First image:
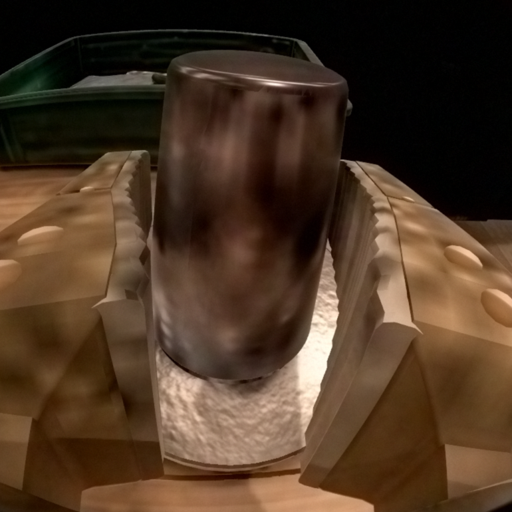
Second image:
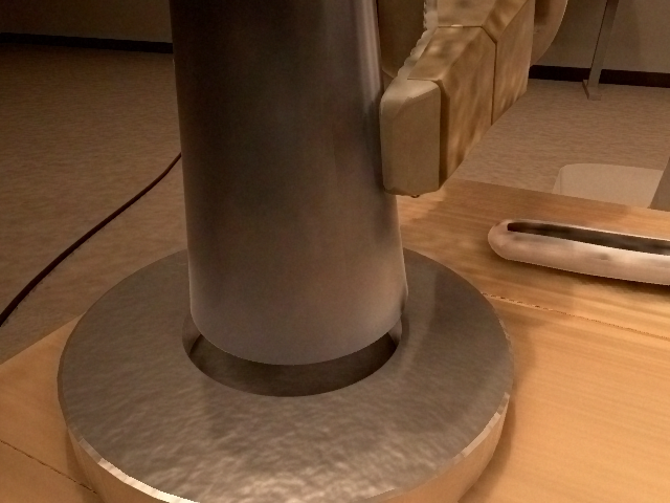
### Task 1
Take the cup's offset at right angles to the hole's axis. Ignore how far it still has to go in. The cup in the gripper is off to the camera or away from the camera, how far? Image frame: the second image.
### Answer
Away from the camera, 3 mm.
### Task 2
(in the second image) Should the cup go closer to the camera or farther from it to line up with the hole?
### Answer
Closer
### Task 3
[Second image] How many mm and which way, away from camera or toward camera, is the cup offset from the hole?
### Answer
3 mm away from the camera.
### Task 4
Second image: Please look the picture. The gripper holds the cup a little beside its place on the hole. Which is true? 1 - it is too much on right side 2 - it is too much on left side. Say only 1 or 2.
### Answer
1
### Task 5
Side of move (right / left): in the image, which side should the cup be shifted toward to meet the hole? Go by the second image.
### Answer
Left
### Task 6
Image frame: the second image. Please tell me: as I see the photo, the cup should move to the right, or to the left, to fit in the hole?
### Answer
To the left
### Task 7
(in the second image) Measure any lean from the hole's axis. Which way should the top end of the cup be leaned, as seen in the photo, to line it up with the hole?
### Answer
Right
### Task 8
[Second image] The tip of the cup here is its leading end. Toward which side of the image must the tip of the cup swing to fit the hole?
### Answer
Left
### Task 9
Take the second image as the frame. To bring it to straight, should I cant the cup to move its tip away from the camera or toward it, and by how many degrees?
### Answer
Tip toward the camera, 4°
